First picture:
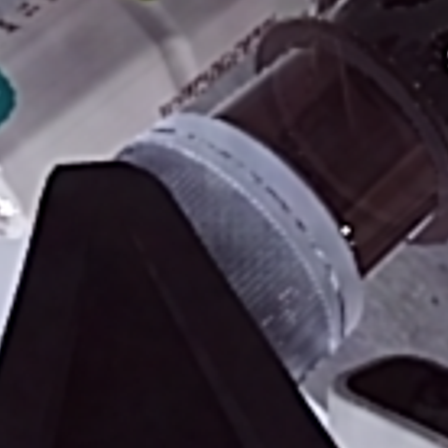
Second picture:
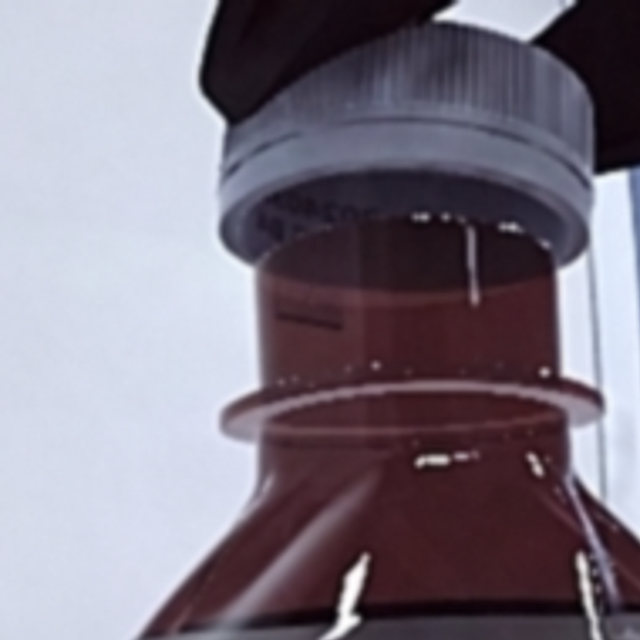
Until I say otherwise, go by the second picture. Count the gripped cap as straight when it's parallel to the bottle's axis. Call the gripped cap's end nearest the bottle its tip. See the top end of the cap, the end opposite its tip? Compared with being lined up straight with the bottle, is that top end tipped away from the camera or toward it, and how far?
Away from the camera, 2 degrees.
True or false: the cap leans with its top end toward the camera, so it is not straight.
False
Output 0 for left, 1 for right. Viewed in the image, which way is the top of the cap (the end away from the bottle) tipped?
1
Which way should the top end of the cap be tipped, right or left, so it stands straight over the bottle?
It should be tipped left.
